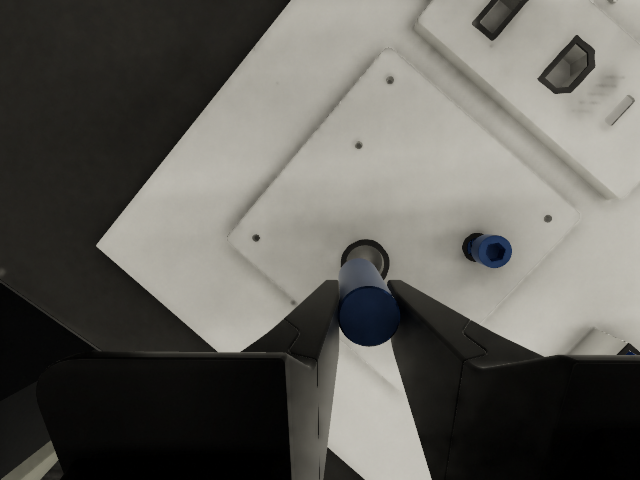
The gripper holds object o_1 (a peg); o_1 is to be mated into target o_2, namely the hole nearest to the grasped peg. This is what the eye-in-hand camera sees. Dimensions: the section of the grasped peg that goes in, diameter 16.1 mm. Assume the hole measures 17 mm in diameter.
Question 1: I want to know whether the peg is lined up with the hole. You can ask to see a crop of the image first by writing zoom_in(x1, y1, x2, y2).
zoom_in(290, 210, 410, 330)
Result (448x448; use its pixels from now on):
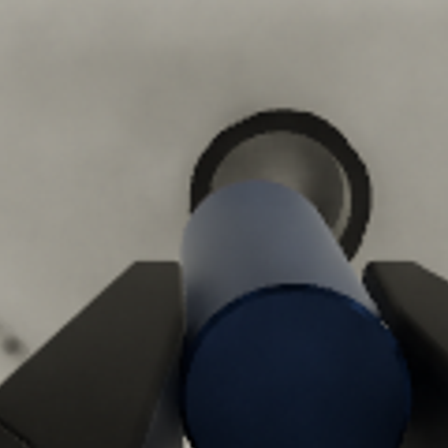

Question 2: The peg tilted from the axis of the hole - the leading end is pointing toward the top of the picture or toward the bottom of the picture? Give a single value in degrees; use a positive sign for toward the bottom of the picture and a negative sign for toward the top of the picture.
-0.8

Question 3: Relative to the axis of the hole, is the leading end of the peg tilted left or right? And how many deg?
0.0°

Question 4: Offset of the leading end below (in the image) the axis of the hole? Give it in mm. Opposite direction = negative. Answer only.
3

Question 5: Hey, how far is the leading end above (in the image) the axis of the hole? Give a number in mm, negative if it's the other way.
-3

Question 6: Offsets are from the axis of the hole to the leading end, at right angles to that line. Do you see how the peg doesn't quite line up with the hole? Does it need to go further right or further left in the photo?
It needs to go further right.
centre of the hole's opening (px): (279, 202)
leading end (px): (255, 253)
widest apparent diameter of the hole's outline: 144 px
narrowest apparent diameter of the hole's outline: 141 px
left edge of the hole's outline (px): (207, 202)
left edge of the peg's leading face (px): (180, 252)
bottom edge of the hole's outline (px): (279, 274)
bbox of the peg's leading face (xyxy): [180, 179, 330, 326]
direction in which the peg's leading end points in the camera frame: [0.06, -0.09, 0.99]

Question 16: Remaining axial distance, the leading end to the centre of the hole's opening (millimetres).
Can't tell exactly from nearly end-on: about 13 to 30 mm. A side view would settle it.
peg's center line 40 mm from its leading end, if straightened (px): (283, 348)
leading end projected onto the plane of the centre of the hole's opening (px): (247, 226)
